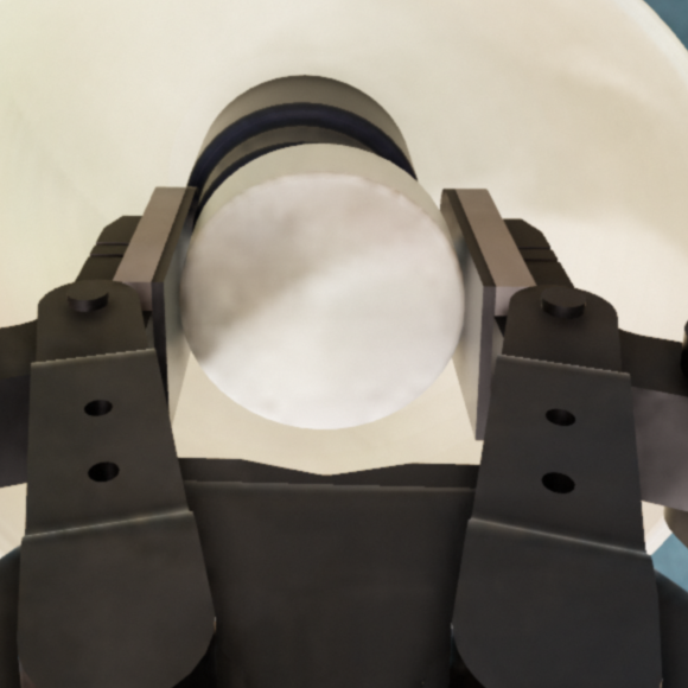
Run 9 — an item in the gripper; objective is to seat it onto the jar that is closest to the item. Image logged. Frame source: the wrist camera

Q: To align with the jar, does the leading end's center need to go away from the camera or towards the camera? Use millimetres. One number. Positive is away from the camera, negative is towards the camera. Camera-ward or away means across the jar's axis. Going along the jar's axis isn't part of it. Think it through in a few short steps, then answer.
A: Leading end at (320, 267), jar at (301, 252)
Gap along the axis ≈ 1.9 mm
Pushed straight on, it lands at (320, 261)
Its miss has a component of 8.5 px away from the camera
Scale that way ≈ 5.96 px/mm
Offset = 8.5 / 5.96 = 1.4 mm
Final answer: -1.4

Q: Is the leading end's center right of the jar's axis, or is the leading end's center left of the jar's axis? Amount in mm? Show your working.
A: Leading end at (320, 267), jar at (301, 252)
Gap along the axis ≈ 1.9 mm
Pushed straight on, it lands at (320, 261)
Its miss has a component of 18.9 px right
Scale that way ≈ 6.54 px/mm
Offset = 18.9 / 6.54 = 2.9 mm
Final answer: 2.9 mm right

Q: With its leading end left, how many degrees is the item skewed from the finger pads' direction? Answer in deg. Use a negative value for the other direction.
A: 0

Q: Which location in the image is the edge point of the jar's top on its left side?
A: (190, 250)

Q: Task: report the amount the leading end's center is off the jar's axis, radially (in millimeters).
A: 3.2
